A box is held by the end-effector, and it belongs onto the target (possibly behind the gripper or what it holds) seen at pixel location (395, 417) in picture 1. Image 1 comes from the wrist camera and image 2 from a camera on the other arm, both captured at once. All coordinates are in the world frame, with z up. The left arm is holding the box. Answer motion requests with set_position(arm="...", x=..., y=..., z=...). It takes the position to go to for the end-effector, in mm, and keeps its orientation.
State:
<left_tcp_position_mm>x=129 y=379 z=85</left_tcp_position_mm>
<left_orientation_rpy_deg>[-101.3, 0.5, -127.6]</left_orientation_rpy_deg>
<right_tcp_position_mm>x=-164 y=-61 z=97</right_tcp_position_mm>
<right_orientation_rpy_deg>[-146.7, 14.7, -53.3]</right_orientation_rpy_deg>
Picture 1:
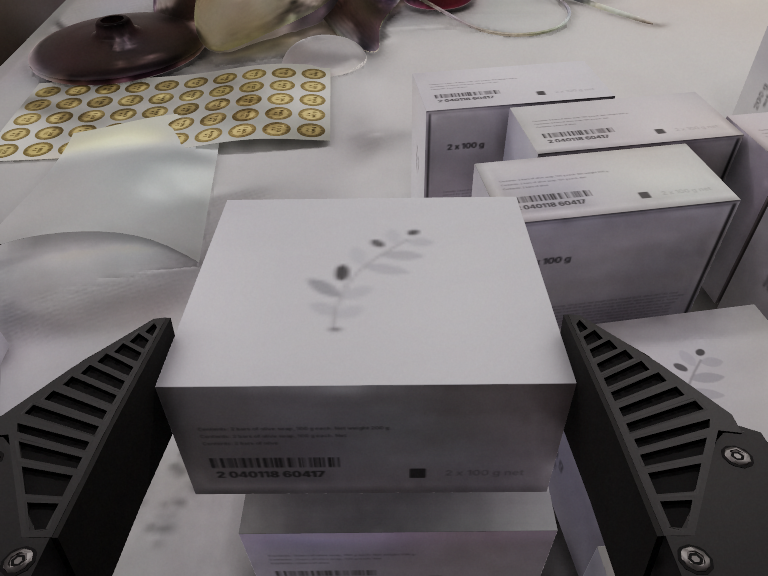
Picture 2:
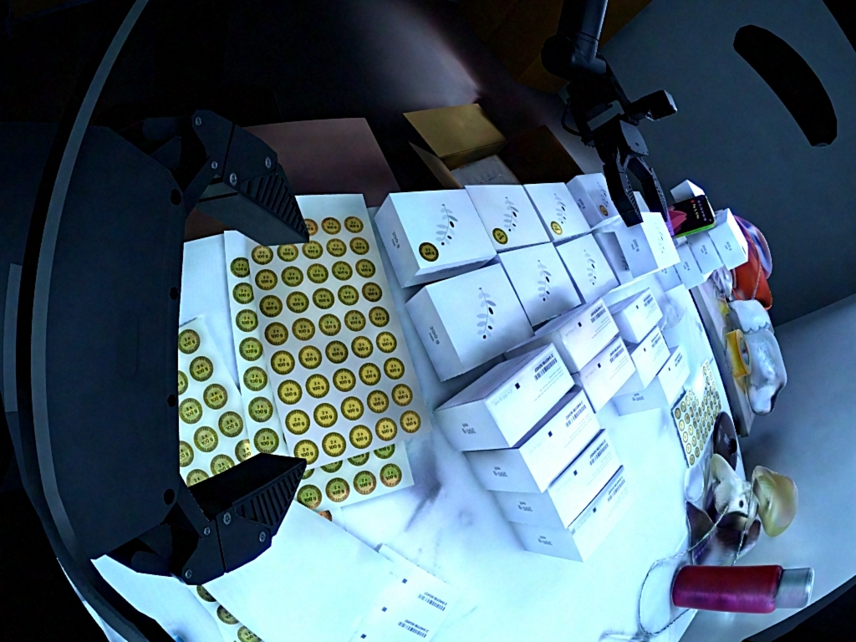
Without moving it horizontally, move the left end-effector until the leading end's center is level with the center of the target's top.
set_position(arm="left", x=129, y=379, z=62)
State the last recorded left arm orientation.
[-101.3, 0.5, -127.6]
